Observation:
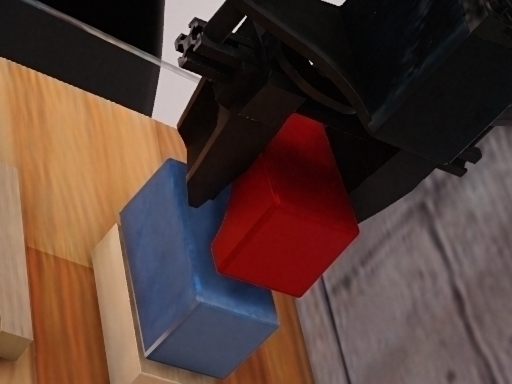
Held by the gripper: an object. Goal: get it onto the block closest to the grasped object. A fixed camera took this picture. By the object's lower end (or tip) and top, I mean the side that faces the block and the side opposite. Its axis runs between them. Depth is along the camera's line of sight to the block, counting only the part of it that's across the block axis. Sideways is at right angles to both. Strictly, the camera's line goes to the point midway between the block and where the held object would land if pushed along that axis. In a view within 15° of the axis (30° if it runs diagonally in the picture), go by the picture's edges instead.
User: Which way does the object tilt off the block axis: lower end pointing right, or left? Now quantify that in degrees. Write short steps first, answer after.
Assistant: Lower end at [237, 211]
20 mm back along its center line: [276, 166]
If it were straight, that would be at [276, 166]
The difference has a component of 0.8 px left
At about 3.49 px/mm, that's 0.8 / 3.49 = 0.2 mm
Its top leans asin(0.2 / 20) = 1° that way, so its lower end points right
Answer: right, 1 deg
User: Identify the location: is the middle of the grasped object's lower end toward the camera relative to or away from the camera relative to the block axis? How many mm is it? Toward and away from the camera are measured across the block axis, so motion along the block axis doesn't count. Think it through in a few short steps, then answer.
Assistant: Lower end at [237, 211], block at [224, 238]
Gap along the axis ≈ 8.2 mm
Pushed straight on, it lands at [221, 229]
Its miss has a component of 5.1 px away from the camera
Scale that way ≈ 1.82 px/mm
Offset = 5.1 / 1.82 = 2.8 mm
Answer: away, 2.8 mm
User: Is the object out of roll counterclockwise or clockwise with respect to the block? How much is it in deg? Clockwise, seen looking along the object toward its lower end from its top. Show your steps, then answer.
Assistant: Across its lower end, its midline runs from [195, 196] to [277, 225]
Matched to the block, that would run from [195, 196] to [278, 225]
So it's rolled about 1° counterclockwise
Answer: counterclockwise, 1 deg
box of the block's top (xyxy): [167, 153, 285, 328]
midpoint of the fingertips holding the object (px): [247, 195]
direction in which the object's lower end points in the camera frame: [-0.57, 0.66, 0.50]
